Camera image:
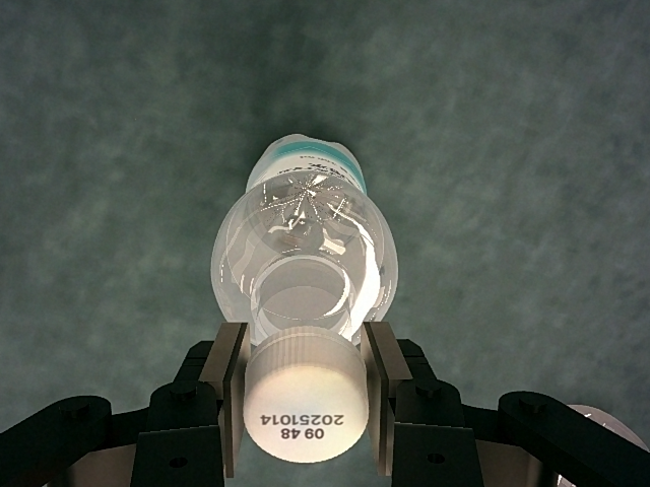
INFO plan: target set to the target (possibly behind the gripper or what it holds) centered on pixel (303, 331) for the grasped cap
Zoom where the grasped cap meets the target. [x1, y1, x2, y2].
[180, 217, 450, 487]
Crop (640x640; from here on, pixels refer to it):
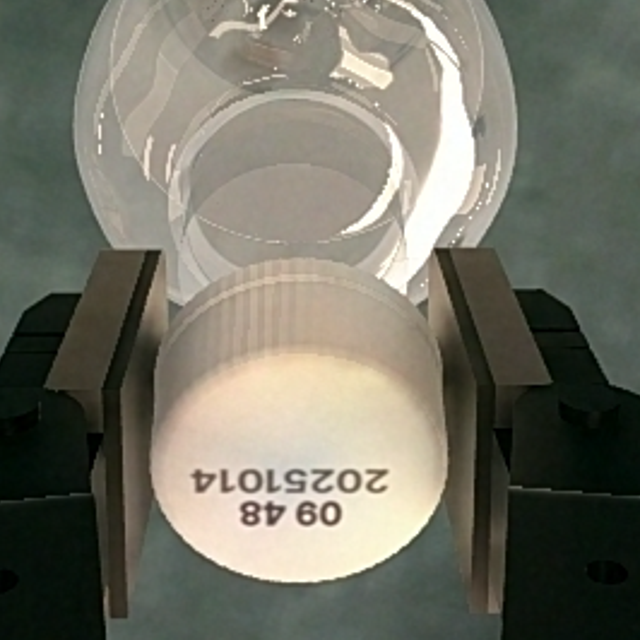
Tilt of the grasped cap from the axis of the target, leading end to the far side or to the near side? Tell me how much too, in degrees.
near side, 6 degrees
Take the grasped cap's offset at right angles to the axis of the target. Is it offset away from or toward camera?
Away
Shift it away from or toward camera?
Toward
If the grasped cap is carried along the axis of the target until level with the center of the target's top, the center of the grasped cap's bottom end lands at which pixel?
[299, 351]
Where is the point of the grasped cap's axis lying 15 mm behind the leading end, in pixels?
[299, 476]
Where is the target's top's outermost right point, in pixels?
[409, 271]
